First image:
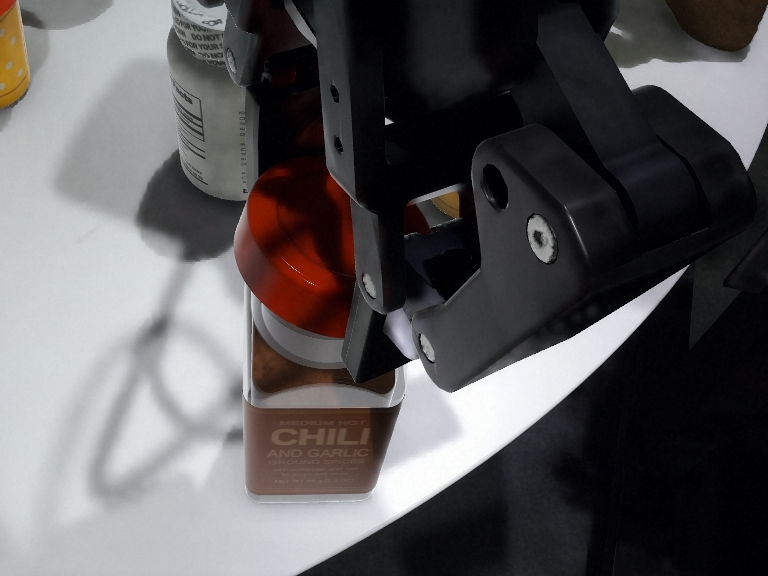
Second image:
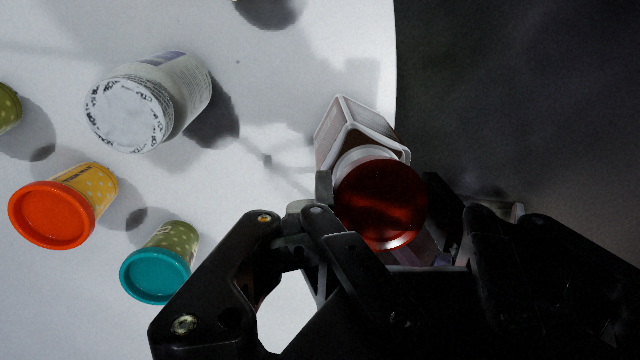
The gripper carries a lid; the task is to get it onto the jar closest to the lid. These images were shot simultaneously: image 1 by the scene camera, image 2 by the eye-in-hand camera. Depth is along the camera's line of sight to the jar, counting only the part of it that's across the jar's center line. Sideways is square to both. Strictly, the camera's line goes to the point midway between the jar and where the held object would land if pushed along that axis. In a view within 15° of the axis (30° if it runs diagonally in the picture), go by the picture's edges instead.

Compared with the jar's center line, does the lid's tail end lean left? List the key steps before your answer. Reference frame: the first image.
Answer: Leading end at [327, 261]
10 mm back along its center line: [340, 233]
If it were straight, that would be at [330, 236]
The difference has a component of 9.9 px right
At about 4.47 px/mm, that's 9.9 / 4.47 = 2.2 mm
Its tail end leans asin(2.2 / 10) = 13° that way, so its leading end points left
Answer: no
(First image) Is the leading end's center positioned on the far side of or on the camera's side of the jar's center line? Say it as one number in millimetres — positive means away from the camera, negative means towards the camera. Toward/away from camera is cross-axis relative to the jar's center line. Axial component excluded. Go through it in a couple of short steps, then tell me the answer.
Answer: The first image: leading end at [327, 261], jar at [331, 270]
The second image: leading end at [375, 200], jar at [372, 190]
Let g be the gap along the axis, d the offset away from the first image's camera, and s the offset to the right in the first image
s ≈ -1.2 mm
In the first image it looks 1.9 mm out along the axis: 0.56 g + 0.83 d = 1.9
In the second image it looks 4.9 mm out along the axis: 0.49 g - 0.73 d - 0.48 s = 4.9
Solving: g = 6.1 mm, d = -1.8 mm
Answer: -1.8
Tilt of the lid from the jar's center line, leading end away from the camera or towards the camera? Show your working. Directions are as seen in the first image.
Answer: Leading end at [327, 261]
10 mm back along its center line: [340, 233]
If it were straight, that would be at [330, 236]
The difference has a component of 5.4 px away from the camera
At about 3.6 px/mm, that's 5.4 / 3.6 = 1.5 mm
Its tail end leans asin(1.5 / 10) = 9° that way, so its leading end points towards the camera
Answer: towards
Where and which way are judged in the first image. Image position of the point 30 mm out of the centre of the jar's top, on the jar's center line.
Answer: [341, 192]
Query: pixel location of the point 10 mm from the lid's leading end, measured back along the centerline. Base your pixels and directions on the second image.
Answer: [380, 205]
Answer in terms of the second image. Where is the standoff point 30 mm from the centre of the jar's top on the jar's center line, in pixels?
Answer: [384, 223]
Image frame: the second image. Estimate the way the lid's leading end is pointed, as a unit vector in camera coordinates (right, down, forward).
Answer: [-0.04, -0.18, 0.98]
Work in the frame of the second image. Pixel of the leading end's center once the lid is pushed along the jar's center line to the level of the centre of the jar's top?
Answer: [373, 194]
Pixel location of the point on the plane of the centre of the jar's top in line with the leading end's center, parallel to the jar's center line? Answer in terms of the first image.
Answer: [325, 276]
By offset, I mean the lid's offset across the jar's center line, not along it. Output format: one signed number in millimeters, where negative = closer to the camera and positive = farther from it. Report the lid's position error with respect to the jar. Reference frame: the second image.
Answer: 2.2
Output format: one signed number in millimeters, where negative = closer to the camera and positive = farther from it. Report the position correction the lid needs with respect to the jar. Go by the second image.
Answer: -2.2
